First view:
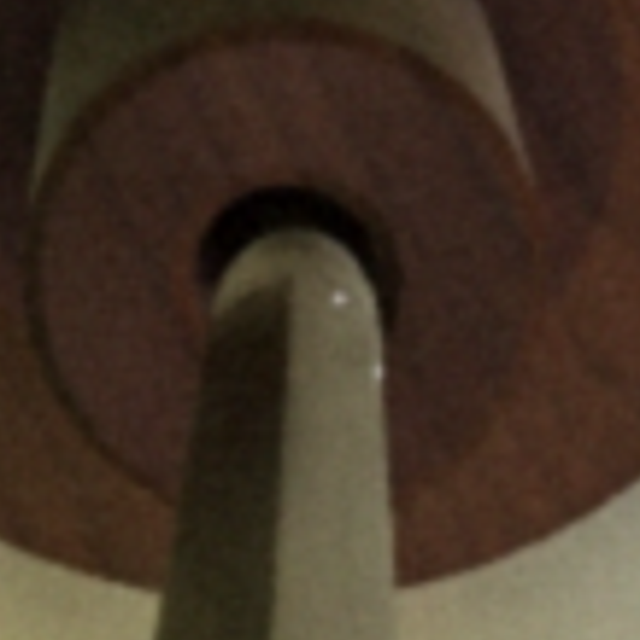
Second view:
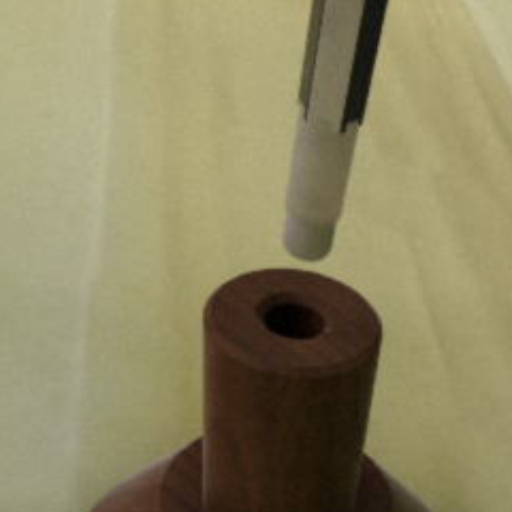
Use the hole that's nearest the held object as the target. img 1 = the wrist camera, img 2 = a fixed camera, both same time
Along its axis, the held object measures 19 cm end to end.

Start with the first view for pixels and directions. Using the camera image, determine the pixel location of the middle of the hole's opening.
[286, 281]

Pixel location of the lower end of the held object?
[295, 298]

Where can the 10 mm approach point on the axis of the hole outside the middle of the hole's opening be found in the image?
[289, 339]

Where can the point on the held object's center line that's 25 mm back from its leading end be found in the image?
[291, 388]

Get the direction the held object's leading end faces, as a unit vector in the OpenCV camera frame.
[0.04, 0.06, 1.00]

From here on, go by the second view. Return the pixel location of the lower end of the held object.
[305, 248]

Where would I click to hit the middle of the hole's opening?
[295, 315]

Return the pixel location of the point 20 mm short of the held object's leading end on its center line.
[330, 112]

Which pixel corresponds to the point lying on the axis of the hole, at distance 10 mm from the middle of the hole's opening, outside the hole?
[300, 254]

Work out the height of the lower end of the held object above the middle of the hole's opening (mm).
13

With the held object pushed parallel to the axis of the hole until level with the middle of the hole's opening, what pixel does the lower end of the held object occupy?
[298, 326]

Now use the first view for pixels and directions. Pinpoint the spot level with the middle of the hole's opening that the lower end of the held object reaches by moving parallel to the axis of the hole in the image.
[290, 225]

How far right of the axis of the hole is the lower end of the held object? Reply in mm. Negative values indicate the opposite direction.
0

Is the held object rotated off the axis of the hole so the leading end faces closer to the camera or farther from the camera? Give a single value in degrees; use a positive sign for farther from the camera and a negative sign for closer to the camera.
8

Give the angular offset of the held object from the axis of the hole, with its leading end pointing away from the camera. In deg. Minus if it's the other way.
8

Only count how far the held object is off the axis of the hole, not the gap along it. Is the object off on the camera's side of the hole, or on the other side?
the camera's side

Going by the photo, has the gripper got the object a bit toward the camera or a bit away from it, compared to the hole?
A bit toward the camera, 3 mm.

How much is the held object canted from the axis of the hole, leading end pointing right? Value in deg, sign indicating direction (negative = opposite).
1

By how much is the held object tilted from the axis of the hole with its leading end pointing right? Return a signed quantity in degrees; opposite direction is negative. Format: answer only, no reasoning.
1
